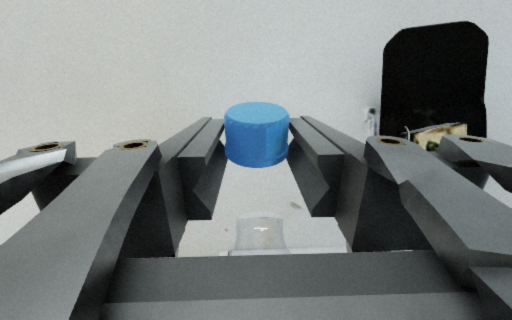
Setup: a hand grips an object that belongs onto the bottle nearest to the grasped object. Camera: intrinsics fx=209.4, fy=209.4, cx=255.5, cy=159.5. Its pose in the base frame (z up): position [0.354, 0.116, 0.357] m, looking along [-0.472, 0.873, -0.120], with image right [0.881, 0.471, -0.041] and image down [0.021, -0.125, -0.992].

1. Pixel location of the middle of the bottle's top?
(259, 219)

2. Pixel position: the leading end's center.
(256, 149)

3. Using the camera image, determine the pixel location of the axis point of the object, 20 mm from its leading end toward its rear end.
(256, 113)

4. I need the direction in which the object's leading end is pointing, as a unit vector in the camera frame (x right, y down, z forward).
[0.00, 0.83, 0.55]

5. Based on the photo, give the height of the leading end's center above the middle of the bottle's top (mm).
38.8 mm

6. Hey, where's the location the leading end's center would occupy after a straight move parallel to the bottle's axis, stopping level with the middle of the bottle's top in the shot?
(259, 221)

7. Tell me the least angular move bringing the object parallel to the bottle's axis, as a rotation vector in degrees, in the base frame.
[-22, -15, 0]

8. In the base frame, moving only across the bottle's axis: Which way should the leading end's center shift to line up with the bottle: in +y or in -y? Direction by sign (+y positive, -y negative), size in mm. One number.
1.4

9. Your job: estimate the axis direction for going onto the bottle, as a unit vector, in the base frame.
[0.00, 0.00, -1.00]

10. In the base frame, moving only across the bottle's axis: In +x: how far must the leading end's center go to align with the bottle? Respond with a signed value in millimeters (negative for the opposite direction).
-0.9

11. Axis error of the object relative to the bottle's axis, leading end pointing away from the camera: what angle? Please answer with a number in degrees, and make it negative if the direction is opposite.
27

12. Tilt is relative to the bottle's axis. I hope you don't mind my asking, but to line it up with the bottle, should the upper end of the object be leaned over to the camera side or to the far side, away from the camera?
Far side

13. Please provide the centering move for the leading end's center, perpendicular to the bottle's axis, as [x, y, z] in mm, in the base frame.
[-0.9, 1.4, 0.0]

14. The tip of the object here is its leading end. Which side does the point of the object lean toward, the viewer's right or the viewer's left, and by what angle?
The viewer's left, 2°

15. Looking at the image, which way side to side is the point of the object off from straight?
Left

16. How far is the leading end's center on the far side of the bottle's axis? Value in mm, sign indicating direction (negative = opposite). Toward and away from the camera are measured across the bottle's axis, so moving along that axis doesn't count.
-1.6
